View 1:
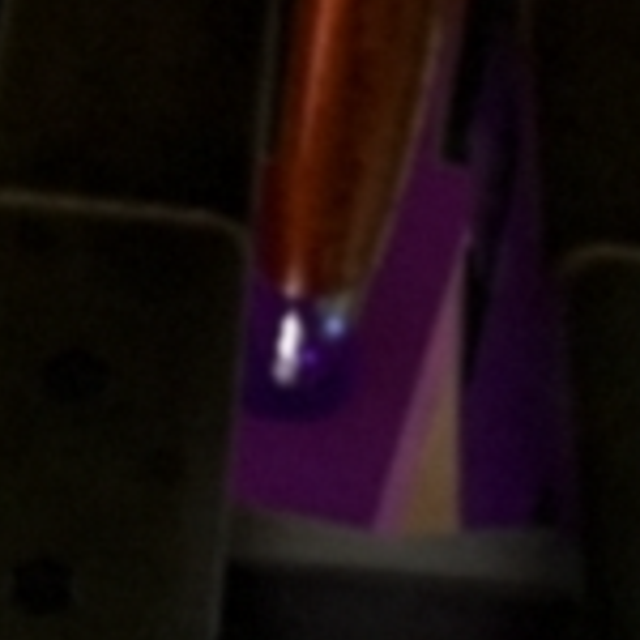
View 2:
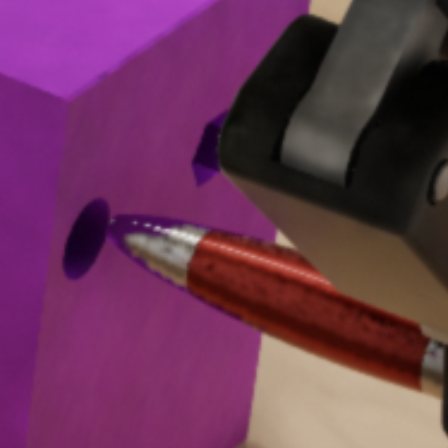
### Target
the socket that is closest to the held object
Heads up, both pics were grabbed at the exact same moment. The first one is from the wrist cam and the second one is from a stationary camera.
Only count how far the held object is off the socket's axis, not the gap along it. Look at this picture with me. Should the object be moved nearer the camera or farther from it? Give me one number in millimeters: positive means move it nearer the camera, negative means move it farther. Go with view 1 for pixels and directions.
-5 mm
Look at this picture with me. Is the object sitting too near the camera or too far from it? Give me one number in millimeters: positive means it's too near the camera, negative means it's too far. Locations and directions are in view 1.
+5 mm
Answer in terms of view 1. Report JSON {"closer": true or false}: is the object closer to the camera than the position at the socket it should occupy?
{"closer": true}
